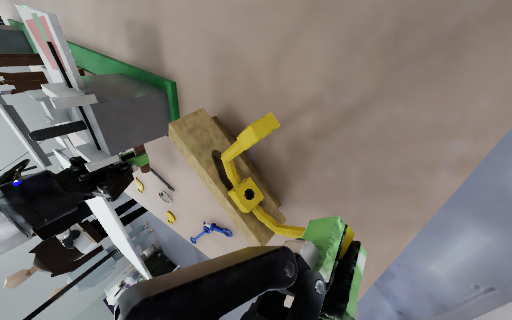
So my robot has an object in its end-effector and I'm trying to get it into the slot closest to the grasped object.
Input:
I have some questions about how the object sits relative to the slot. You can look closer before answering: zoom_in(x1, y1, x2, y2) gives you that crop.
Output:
zoom_in(160, 130, 310, 280)
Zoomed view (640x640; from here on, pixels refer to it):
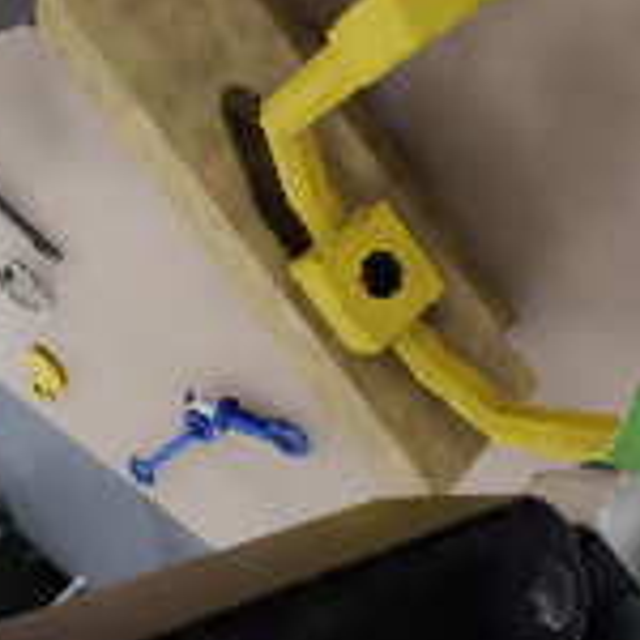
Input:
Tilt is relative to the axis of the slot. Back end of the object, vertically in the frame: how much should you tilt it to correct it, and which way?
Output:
2°, up
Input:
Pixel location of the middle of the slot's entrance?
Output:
[328, 223]
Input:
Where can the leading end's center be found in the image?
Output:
[354, 279]
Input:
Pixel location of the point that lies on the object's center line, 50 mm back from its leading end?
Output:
[457, 262]
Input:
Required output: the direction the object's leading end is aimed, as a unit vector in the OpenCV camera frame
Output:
[-0.45, 0.24, 0.86]
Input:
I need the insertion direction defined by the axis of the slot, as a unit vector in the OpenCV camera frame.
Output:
[-0.43, 0.27, 0.86]
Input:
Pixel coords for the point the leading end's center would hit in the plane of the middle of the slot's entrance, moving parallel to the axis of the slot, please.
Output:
[353, 279]
